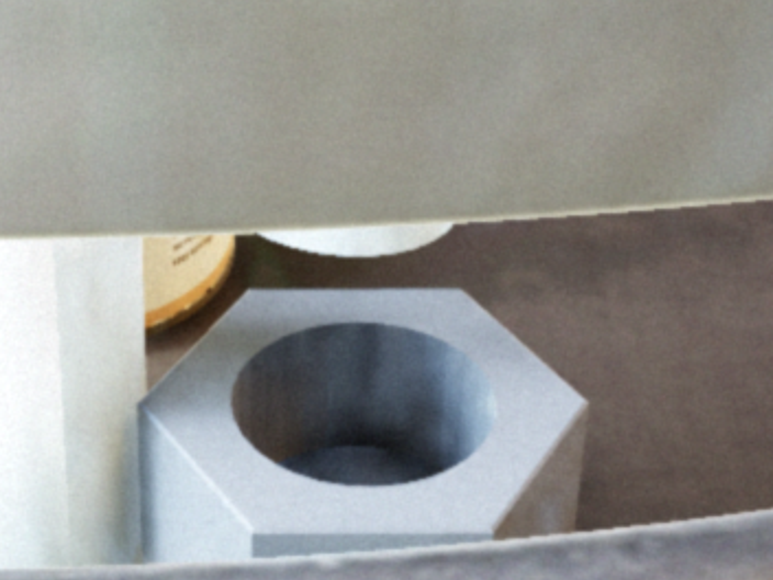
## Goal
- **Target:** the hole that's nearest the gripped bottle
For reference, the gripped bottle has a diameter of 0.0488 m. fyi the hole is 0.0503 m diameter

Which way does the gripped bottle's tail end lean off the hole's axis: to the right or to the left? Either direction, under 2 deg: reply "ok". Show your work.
Leading end at (333, 186)
10 mm back along its center line: (340, 140)
If it were straight, that would be at (335, 141)
The difference has a component of 5.3 px to the right
At about 5.31 px/mm, that's 5.3 / 5.31 = 1.0 mm
Its tail end leans asin(1.0 / 10) = 6° that way, so its leading end points to the left
So: right
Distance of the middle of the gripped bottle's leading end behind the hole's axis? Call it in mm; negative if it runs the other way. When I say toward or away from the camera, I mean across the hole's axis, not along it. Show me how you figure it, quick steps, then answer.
Leading end at (333, 186), hole at (363, 400)
Gap along the axis ≈ 31.7 mm
Pushed straight in, it lands at (330, 320)
Its miss has a component of 79.0 px away from the viewer
Scale that way ≈ 3.11 px/mm
Offset = 79.0 / 3.11 = 25.4 mm
So: 25.4
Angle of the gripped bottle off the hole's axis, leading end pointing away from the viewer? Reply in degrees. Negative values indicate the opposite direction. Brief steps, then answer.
Leading end at (333, 186)
10 mm back along its center line: (340, 140)
If it were straight, that would be at (335, 141)
The difference has a component of 1.2 px away from the viewer
At about 2.82 px/mm, that's 1.2 / 2.82 = 0.4 mm
Its tail end leans asin(0.4 / 10) = 2° that way, so its leading end points toward the viewer
So: -2
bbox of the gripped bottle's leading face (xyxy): [205, 122, 460, 255]
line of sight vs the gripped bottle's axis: 60 deg
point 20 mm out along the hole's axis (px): (366, 315)
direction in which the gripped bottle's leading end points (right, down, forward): [-0.12, 0.81, 0.57]
